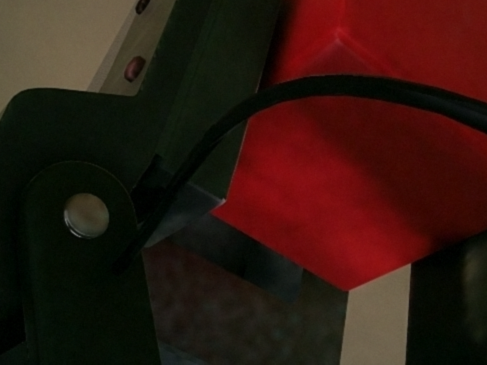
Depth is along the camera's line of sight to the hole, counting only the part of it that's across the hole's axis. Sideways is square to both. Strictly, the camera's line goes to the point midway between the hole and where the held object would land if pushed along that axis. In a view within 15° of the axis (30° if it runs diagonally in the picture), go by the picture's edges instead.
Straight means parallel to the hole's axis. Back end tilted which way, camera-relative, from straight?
Away from the camera.
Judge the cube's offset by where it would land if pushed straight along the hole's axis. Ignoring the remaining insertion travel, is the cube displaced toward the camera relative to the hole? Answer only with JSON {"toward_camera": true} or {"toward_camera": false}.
{"toward_camera": true}
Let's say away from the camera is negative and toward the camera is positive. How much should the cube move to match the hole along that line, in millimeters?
-3.4 mm
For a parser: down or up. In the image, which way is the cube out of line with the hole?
down
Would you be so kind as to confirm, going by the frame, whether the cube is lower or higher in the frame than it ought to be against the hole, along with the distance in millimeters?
Lower, 3.1 mm
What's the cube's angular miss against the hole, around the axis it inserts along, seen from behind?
2 degrees counterclockwise
